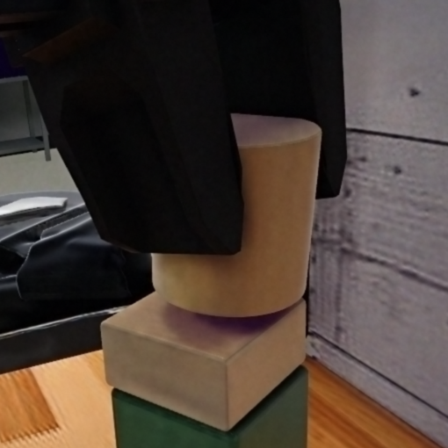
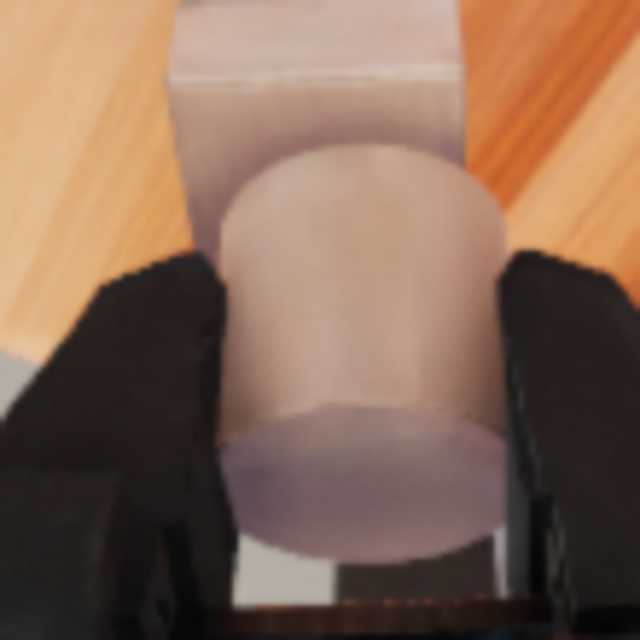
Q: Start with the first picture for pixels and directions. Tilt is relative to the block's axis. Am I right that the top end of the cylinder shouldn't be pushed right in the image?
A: Yes
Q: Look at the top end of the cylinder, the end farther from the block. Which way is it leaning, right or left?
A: Right
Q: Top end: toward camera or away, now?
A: toward
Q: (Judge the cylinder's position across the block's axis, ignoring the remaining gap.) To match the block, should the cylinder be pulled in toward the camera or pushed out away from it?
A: Pulled in
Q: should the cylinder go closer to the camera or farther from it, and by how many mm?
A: closer to the camera, 1.6 mm
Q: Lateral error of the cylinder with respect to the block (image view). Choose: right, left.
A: Right
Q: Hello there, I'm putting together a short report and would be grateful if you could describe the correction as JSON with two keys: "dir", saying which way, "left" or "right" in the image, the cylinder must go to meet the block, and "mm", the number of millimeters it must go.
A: {"dir": "left", "mm": 4.9}
